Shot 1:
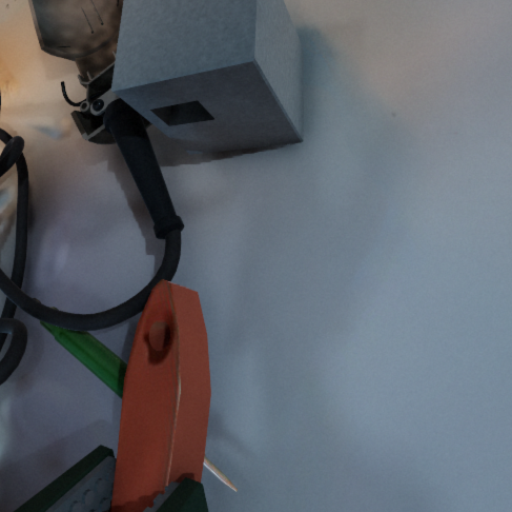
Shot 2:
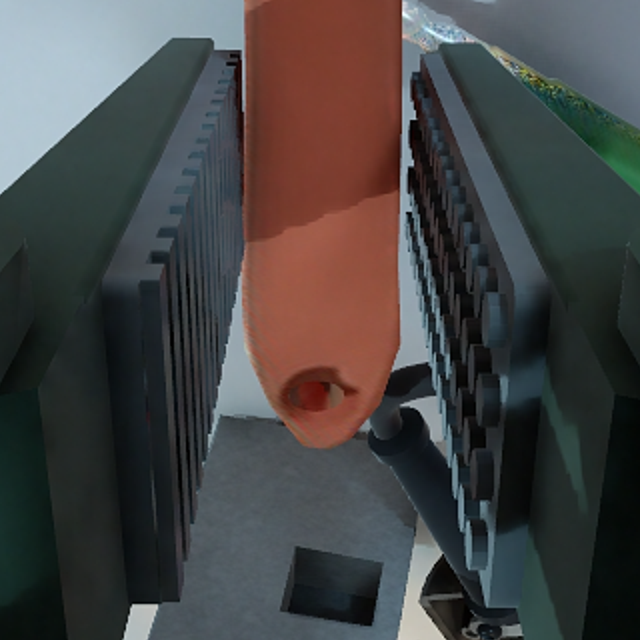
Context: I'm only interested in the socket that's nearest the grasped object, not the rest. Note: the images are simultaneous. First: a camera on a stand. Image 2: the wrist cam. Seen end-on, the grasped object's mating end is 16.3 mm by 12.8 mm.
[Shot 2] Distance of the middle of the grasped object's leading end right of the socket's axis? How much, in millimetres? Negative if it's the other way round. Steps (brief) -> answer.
Leading end at [320, 413], socket at [332, 586]
Gap along the axis ≈ 55.2 mm
Pushed straight in, it lands at [311, 585]
Its miss has a component of 20.7 px left
Scale that way ≈ 5.24 px/mm
Offset = 20.7 / 5.24 = 4.0 mm
So: -4.0
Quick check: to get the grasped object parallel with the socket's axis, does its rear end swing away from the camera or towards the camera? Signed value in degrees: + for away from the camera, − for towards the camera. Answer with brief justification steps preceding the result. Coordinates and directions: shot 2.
If it were straight, the grasped object would be seen about 36° from end-on
It's seen about 31° from end-on
Its rear end leans 36 - 31 = 5° towards the camera, so its leading end points away from the camera
So: +5
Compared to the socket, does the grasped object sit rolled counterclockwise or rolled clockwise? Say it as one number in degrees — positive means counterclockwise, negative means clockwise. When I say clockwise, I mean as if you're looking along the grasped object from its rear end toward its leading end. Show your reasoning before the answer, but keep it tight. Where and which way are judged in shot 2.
Across its leading end, its midline runs from [302, 413] to [338, 413]
Matched to the socket, that would run from [302, 410] to [338, 417]
So it's rolled about 12° counterclockwise
So: +12
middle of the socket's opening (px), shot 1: [182, 114]
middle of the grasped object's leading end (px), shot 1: [178, 283]
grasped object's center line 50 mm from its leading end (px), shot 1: [150, 481]
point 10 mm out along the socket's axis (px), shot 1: [180, 142]
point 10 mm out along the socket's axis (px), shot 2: [334, 560]
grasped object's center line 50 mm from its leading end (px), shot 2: [336, 189]
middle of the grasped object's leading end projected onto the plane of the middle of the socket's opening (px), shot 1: [192, 111]
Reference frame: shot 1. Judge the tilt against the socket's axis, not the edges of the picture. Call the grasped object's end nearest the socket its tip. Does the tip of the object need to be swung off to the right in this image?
No.
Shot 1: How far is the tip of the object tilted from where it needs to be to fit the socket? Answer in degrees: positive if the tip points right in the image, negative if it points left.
+4°
